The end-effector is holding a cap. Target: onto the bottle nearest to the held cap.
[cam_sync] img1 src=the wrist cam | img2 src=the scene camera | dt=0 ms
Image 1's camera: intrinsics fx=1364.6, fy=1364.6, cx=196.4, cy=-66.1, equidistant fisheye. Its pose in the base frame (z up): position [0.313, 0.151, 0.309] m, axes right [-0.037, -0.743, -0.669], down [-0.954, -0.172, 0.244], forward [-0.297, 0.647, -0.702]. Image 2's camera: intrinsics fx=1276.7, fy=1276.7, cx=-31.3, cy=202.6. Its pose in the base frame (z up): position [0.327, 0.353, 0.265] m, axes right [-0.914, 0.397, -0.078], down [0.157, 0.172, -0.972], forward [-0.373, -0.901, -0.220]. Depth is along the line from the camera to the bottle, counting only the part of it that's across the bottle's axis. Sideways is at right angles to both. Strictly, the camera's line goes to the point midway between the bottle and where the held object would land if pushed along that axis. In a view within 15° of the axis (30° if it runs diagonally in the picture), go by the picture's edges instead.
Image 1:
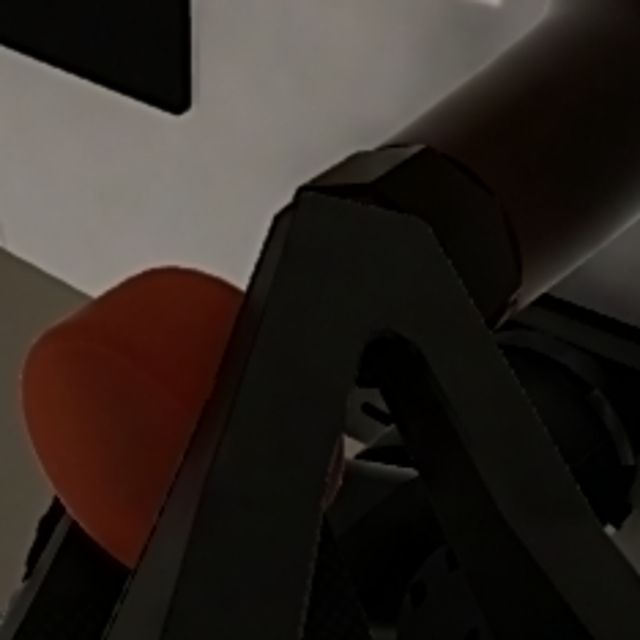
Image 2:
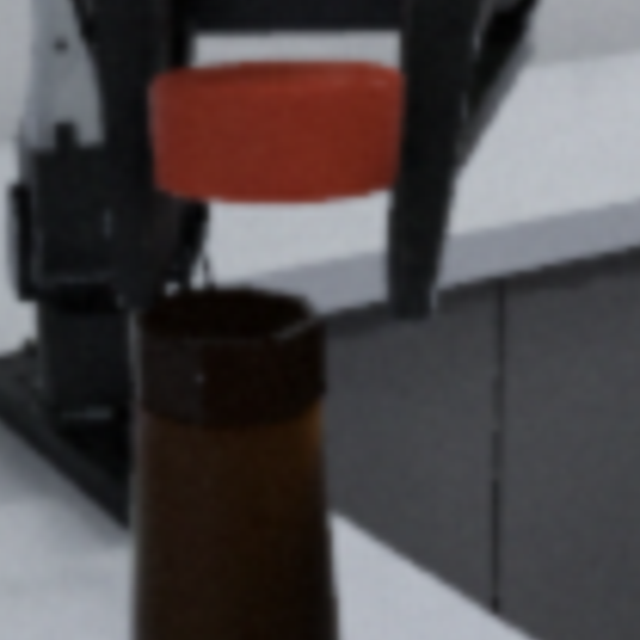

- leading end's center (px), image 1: [225, 395]
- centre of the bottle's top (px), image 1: [364, 289]
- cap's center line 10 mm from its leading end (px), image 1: [156, 447]
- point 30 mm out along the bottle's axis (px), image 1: [163, 431]
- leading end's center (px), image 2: [273, 182]
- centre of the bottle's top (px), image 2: [223, 313]
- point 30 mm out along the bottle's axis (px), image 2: [215, 84]
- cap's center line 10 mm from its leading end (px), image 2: [273, 103]
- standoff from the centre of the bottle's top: 0.0172 m
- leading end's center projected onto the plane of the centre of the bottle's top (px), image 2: [277, 313]
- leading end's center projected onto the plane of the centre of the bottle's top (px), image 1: [331, 319]

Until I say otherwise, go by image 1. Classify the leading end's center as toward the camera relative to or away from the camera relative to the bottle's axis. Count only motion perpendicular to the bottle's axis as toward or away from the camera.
away

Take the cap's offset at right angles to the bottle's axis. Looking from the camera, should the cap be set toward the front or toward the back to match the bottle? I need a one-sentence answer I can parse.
It should be set toward the front.

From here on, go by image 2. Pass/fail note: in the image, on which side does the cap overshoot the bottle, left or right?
Right

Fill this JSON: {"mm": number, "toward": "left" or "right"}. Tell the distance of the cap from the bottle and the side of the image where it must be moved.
{"mm": 6.8, "toward": "left"}

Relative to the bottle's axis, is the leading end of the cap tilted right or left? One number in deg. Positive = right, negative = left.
-1
